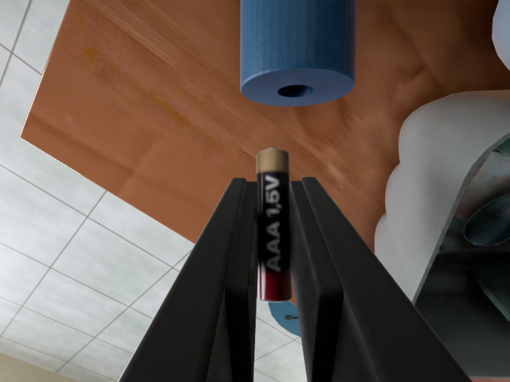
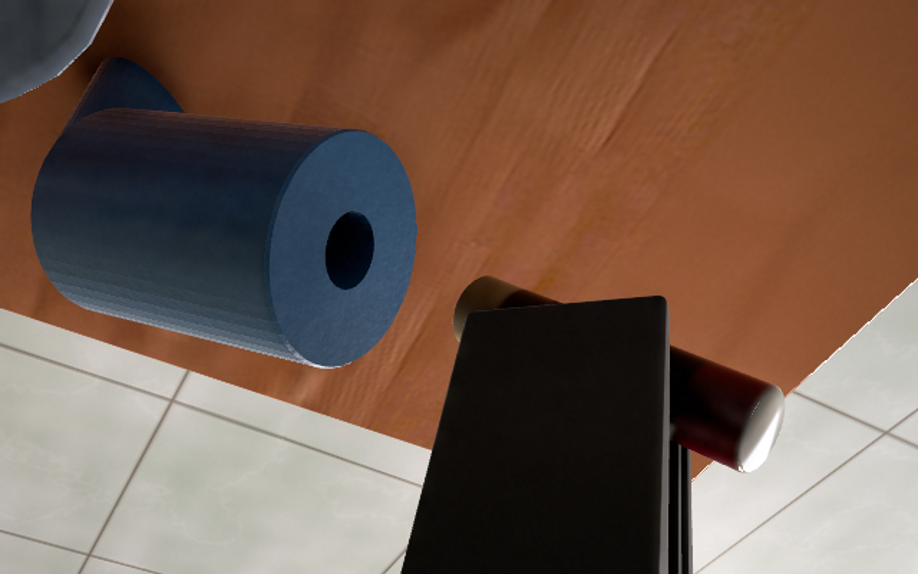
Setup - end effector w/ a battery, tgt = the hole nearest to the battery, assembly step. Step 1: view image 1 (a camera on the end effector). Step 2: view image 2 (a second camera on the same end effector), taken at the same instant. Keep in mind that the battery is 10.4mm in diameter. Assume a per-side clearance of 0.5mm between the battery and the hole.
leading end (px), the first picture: (272,149)
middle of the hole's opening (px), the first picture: (295,91)
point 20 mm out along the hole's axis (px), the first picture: (294,155)
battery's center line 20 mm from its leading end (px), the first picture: (273,212)
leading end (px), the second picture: (469,307)
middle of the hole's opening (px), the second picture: (350,250)
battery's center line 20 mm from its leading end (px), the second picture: (585,356)
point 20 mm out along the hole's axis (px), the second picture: (469,270)
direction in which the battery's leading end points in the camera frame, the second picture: [-0.72, -0.29, 0.63]
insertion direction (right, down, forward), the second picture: [-0.85, -0.15, 0.50]
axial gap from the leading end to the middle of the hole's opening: 0.018 m
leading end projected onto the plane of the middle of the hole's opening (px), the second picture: (364,287)
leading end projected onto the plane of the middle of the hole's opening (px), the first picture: (273,91)
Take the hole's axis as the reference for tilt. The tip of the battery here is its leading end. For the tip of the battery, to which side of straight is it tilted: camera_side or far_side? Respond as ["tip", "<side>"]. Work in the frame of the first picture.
["tip", "far_side"]
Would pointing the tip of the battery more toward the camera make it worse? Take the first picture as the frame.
No
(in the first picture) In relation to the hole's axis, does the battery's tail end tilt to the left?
no
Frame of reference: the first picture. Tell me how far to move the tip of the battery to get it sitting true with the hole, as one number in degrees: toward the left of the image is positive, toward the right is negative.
-2°
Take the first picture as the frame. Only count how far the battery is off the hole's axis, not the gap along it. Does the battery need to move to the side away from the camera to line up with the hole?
Yes
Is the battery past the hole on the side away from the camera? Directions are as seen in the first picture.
No
